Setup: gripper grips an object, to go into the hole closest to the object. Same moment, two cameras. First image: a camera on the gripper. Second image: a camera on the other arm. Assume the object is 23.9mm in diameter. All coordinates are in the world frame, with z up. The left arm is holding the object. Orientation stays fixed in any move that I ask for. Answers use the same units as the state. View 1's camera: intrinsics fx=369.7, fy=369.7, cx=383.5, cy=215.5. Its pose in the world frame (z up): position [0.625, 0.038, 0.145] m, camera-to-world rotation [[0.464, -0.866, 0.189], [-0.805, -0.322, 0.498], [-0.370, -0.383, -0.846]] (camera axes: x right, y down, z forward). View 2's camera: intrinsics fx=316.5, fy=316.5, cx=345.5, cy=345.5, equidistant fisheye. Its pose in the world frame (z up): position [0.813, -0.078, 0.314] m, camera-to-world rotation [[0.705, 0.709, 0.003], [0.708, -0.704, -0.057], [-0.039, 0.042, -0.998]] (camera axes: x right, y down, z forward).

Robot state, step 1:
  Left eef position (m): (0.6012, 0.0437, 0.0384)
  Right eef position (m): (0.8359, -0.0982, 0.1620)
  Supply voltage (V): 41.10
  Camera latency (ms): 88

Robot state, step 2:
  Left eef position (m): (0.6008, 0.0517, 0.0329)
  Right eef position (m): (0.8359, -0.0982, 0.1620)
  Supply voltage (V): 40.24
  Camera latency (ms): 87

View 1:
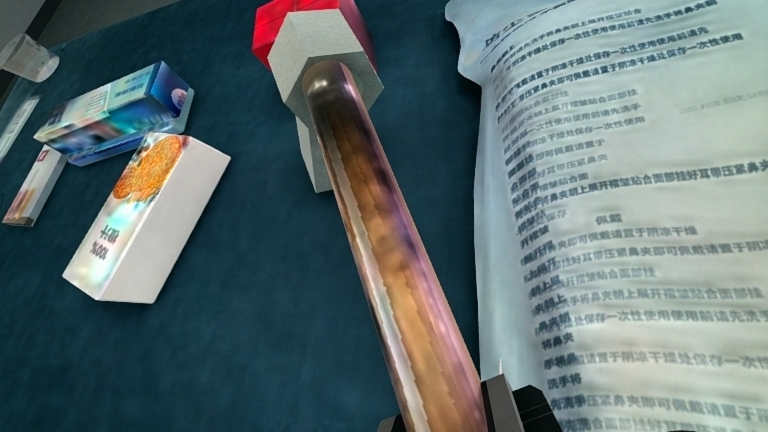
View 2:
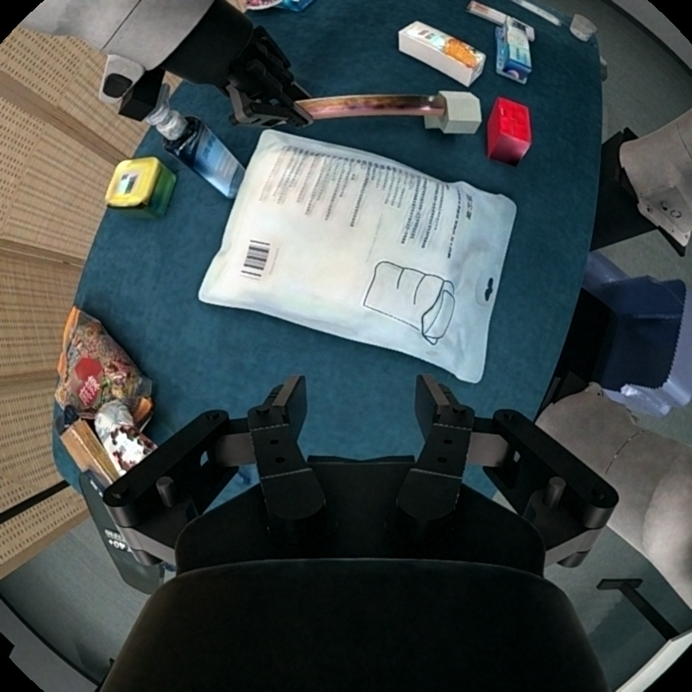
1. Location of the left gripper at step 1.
(0.6012, 0.0437, 0.0384)
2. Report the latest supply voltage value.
40.24 V
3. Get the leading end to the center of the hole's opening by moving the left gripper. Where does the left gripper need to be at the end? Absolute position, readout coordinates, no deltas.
(0.6016, 0.0537, 0.0214)
